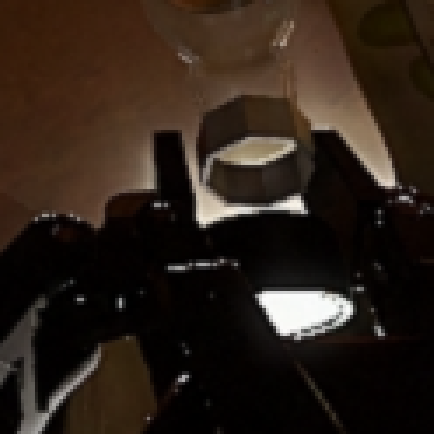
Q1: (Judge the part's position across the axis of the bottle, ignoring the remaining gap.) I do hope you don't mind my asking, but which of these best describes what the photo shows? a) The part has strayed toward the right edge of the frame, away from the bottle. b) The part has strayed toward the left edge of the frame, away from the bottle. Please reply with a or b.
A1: b
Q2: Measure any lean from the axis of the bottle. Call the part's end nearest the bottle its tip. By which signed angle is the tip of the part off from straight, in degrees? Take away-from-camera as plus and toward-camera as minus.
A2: -9.0°
